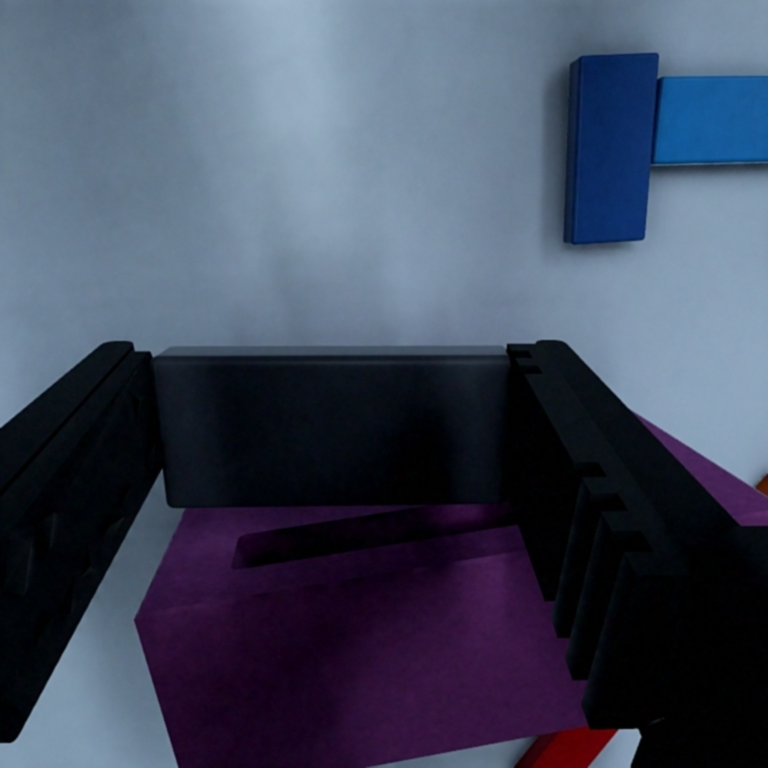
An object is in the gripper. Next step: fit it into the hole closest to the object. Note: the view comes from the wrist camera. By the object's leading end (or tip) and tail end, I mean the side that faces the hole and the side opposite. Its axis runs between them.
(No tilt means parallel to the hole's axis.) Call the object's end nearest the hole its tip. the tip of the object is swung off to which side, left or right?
left

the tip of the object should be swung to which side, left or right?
right

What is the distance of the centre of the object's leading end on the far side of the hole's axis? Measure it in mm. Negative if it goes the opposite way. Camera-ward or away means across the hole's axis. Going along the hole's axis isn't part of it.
-2

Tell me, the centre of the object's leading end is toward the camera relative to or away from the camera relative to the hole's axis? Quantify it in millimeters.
2 mm toward

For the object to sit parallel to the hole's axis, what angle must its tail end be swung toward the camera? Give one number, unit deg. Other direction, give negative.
0

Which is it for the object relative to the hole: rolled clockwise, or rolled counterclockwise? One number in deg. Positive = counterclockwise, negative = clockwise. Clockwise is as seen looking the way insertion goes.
-4

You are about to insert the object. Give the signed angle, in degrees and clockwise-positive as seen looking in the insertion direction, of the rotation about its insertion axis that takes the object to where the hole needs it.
-4°

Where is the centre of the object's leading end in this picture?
(340, 496)

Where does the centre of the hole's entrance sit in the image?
(396, 526)

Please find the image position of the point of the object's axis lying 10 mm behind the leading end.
(338, 424)

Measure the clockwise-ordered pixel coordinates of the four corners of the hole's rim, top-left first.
(238, 535), (540, 488), (564, 517), (229, 570)

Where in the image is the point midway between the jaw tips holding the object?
(338, 400)

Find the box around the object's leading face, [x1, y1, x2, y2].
[164, 482, 509, 511]

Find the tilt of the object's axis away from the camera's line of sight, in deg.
62

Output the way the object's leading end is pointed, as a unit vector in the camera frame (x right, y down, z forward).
[-0.01, 0.96, 0.29]

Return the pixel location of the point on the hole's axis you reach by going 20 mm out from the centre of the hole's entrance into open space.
(379, 390)

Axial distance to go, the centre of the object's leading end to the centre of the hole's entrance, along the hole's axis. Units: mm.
7 mm

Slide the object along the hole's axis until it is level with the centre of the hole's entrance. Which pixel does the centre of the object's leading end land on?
(346, 541)
